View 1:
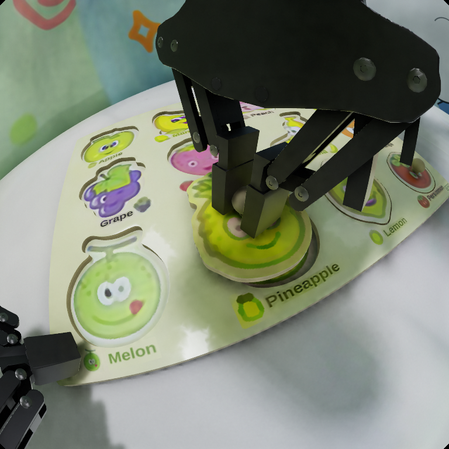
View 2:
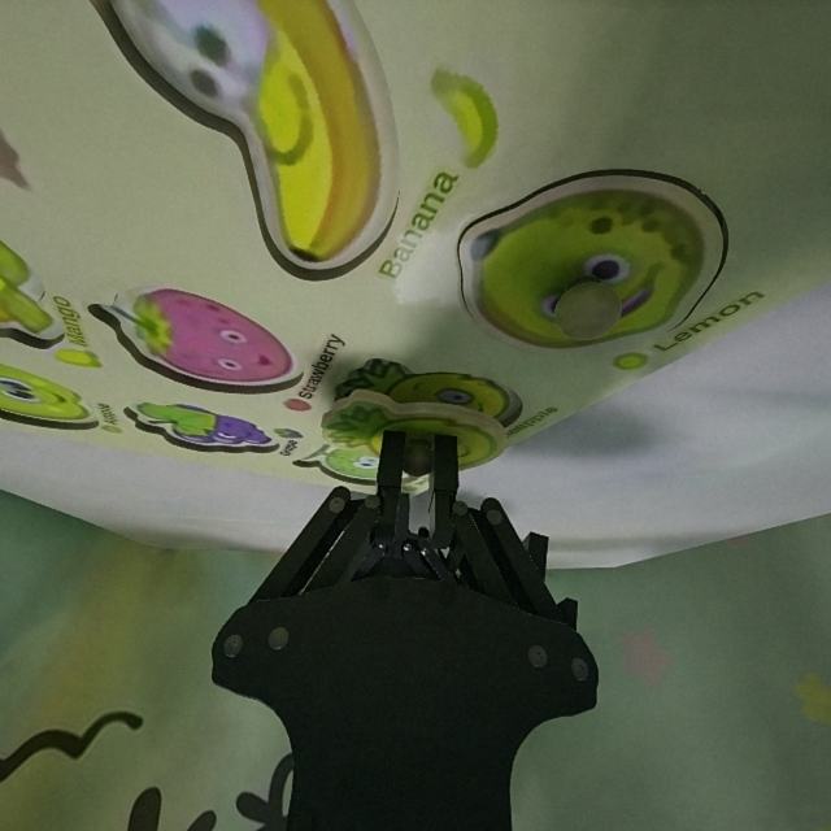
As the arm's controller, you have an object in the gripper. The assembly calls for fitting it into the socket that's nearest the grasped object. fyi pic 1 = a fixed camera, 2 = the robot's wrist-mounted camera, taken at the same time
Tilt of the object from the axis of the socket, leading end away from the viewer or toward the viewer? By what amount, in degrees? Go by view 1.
toward, 1°
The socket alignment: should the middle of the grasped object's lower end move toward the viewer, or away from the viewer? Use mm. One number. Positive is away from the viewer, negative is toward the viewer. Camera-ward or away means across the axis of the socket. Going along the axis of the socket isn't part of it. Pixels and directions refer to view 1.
+1.7
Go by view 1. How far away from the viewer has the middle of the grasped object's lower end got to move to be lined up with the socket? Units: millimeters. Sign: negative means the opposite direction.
+1.7
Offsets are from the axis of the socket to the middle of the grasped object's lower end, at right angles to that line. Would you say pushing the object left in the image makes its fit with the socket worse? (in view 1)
Yes
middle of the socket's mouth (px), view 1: (258, 223)
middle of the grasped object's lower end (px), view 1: (244, 215)
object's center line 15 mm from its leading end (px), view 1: (244, 191)
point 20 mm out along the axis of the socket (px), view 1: (261, 193)
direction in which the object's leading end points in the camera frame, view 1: [0.06, 0.61, 0.79]
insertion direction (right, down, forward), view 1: [0.06, 0.60, 0.80]
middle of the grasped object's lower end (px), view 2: (414, 431)
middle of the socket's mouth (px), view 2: (428, 407)
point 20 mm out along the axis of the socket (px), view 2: (426, 461)
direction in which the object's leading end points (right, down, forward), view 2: [0.06, -0.89, 0.46]
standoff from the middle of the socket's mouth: 7.2 mm
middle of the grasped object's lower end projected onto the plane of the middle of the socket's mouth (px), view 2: (415, 413)
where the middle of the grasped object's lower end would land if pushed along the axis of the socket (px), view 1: (244, 225)
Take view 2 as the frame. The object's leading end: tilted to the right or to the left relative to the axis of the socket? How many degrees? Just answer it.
right, 1°
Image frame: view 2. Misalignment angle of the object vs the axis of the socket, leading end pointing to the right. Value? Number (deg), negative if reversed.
+1
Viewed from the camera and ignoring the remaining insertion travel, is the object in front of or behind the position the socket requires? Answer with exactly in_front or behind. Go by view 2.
behind
